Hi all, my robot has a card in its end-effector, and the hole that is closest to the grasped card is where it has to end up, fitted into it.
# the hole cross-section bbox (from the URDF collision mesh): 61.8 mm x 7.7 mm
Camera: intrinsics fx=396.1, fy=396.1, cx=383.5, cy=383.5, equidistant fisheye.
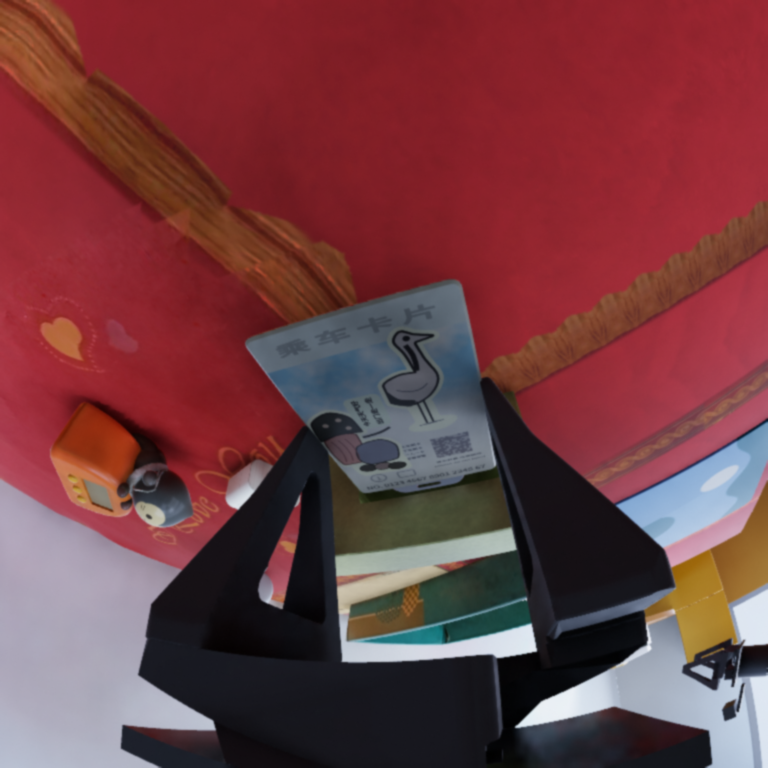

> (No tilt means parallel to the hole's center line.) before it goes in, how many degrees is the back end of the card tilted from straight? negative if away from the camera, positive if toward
+2°
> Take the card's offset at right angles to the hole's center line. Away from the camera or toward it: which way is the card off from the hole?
toward
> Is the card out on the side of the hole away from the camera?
No
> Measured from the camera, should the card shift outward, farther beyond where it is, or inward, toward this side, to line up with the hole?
Outward
